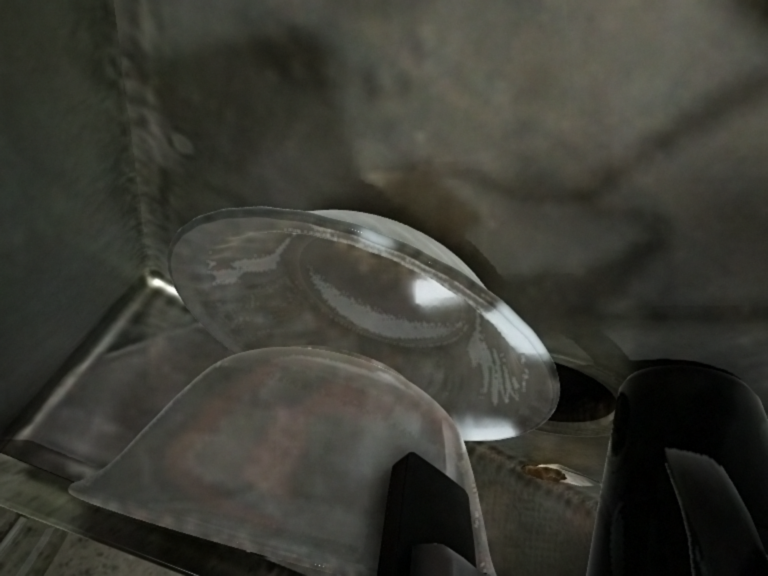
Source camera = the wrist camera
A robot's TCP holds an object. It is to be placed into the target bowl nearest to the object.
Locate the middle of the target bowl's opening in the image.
[350, 359]

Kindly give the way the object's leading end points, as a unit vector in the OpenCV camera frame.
[0.22, -0.82, 0.53]

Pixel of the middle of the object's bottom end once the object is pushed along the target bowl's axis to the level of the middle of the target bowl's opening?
[355, 350]

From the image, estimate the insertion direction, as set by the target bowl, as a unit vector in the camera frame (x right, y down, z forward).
[0.32, -0.77, 0.55]

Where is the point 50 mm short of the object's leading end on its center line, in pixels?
[308, 502]

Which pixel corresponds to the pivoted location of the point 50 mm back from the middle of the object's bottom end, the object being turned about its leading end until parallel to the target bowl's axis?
[293, 497]

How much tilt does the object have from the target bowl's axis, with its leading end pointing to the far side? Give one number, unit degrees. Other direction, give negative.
-1

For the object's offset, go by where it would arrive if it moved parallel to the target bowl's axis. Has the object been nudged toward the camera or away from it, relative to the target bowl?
Toward it

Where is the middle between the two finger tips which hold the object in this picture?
[416, 493]

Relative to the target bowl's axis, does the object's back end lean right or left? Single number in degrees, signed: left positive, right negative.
-7

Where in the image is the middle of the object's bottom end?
[344, 376]
